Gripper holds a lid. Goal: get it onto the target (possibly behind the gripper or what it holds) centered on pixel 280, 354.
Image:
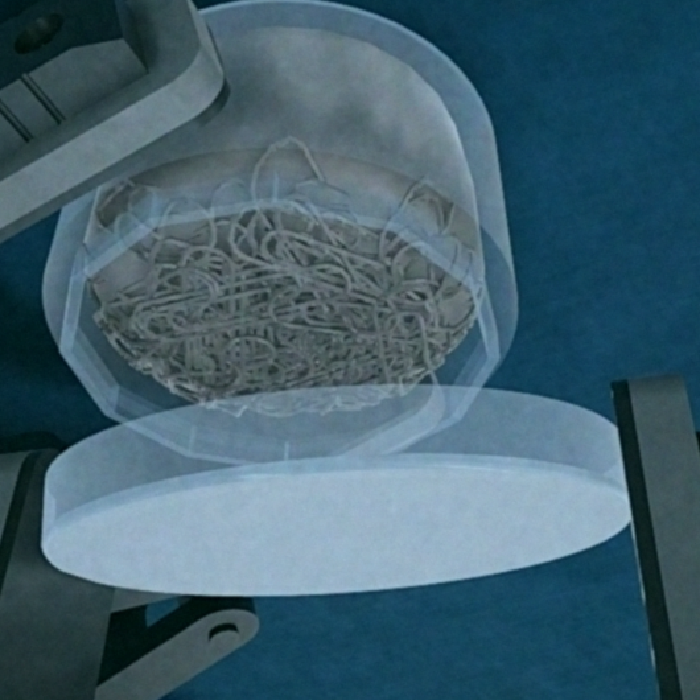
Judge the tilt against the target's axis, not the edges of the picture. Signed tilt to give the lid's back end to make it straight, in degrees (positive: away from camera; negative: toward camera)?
-17°
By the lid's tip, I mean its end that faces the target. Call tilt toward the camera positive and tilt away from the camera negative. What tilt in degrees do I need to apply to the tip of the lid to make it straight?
-17°
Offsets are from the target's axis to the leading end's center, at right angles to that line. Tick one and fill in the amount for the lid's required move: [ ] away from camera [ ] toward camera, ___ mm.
Away from camera, 6 mm
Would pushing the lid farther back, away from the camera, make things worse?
No
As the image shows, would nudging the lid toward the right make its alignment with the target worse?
Yes
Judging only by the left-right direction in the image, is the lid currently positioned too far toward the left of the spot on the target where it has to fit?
No
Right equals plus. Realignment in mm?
-7 mm
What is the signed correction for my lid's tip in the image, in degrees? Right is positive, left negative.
5°
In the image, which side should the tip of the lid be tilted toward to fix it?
Right
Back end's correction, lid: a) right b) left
b
